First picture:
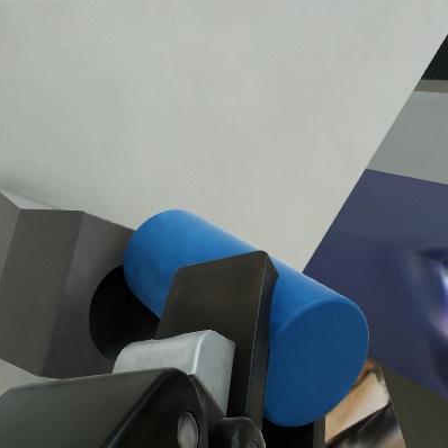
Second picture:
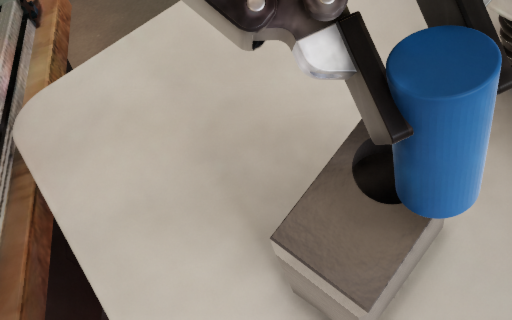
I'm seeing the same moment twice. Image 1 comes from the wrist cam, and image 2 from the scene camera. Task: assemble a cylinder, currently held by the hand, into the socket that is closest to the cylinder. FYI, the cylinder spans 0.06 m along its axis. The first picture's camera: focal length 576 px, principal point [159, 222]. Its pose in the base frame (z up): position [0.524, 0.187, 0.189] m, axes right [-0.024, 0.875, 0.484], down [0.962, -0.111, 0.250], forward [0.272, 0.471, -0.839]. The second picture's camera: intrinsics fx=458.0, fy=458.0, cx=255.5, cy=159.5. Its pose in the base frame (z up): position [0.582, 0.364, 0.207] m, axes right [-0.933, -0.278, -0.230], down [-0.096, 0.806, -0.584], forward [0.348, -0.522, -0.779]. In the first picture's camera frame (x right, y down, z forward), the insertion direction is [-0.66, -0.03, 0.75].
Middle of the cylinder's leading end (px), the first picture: [168, 257]
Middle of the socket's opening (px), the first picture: [132, 313]
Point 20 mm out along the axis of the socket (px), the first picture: [179, 324]
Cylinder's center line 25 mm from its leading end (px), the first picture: [217, 292]
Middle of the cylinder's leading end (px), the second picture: [436, 185]
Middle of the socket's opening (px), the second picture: [390, 167]
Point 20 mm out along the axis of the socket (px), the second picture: [399, 147]
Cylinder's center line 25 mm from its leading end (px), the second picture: [438, 142]
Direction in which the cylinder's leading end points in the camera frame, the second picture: [0.28, 0.60, 0.75]
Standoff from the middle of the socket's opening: 9.6 mm
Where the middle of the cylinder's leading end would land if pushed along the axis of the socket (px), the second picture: [430, 192]
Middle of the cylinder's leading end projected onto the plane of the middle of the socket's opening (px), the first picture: [147, 254]

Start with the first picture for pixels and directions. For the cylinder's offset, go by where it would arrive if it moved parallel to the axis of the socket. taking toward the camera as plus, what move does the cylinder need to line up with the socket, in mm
+1.4 mm

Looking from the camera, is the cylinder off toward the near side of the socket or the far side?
Far side

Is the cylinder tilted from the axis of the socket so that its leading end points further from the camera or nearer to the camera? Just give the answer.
Further

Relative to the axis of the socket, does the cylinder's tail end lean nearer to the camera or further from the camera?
Nearer

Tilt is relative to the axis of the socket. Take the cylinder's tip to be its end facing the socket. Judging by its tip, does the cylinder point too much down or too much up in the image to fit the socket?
up

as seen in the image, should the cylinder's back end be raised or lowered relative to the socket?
it should be raised.
